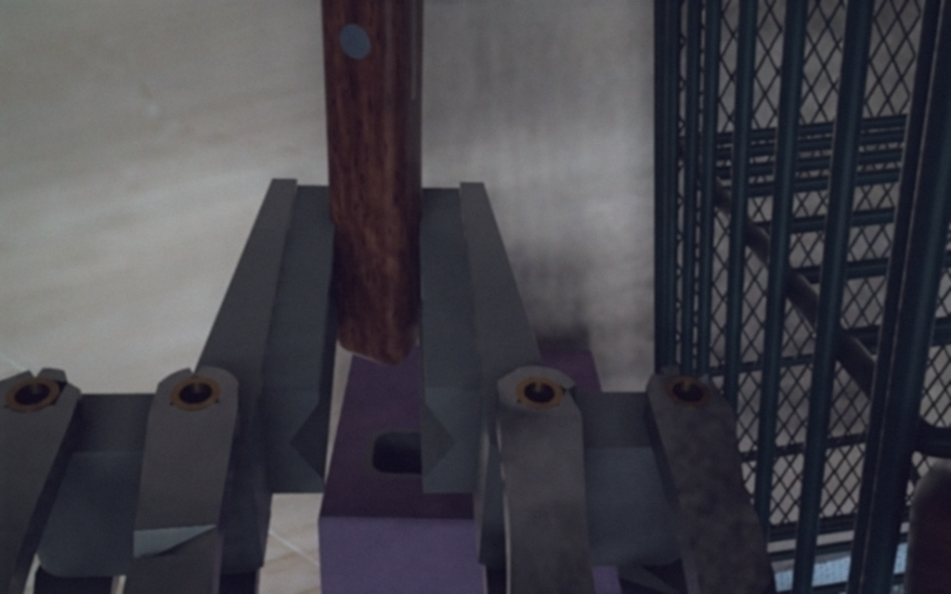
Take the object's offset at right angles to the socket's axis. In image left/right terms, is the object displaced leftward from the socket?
Yes
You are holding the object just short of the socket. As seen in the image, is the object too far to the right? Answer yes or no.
No
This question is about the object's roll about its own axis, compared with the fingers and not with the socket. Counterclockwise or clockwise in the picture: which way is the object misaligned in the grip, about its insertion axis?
clockwise
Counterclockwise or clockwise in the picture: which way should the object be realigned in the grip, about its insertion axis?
counterclockwise
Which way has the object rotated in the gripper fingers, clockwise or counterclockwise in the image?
Clockwise
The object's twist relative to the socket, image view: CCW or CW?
CW
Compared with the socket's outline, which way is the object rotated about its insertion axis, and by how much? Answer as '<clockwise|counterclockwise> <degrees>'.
clockwise 25
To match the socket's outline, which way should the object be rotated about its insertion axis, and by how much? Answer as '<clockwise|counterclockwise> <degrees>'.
counterclockwise 25
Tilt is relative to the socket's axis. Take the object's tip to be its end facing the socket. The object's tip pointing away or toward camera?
away
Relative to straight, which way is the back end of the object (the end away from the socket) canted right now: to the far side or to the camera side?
Camera side
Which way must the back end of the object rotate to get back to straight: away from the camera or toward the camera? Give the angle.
Away from the camera, 10°
